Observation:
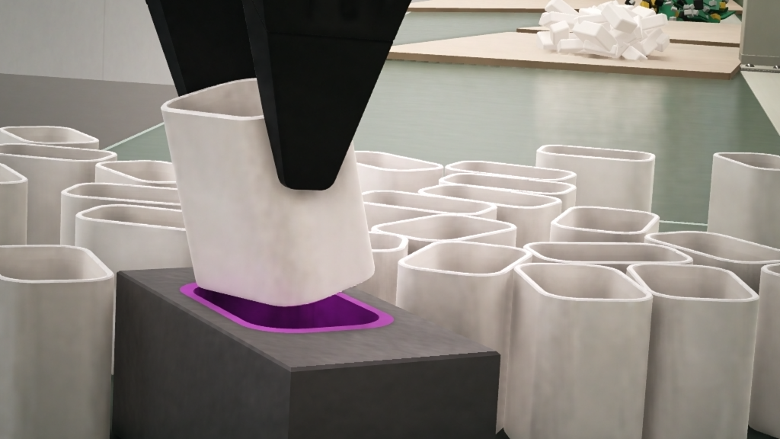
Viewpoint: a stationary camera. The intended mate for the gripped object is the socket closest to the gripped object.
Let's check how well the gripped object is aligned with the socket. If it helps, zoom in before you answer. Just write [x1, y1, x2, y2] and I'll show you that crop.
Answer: [110, 20, 460, 370]
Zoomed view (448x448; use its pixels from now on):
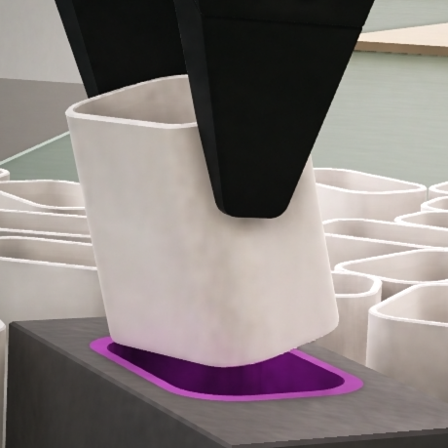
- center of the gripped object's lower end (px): (223, 331)
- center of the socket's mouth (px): (223, 363)
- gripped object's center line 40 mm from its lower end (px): (182, 110)
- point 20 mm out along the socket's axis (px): (228, 250)
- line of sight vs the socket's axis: 77°
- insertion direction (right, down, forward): [-0.05, 0.98, 0.17]
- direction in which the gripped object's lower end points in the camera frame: [0.16, 0.95, 0.28]
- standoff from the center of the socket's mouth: 5.7 mm

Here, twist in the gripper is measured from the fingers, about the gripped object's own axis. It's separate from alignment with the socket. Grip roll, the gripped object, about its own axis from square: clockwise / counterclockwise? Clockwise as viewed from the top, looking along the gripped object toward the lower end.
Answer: counterclockwise

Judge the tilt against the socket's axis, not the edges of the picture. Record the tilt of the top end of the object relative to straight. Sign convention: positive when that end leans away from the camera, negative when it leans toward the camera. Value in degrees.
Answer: -6°

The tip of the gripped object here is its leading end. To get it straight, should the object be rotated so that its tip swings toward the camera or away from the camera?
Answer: Toward the camera

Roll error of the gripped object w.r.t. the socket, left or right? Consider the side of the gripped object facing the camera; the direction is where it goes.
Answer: right

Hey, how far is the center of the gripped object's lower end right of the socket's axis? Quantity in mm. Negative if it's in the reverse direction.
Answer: -0.2

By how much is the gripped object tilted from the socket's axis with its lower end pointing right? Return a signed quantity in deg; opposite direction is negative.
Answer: 13

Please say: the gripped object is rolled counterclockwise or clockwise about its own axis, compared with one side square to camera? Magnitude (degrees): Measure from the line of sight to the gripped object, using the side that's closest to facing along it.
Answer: counterclockwise, 35°
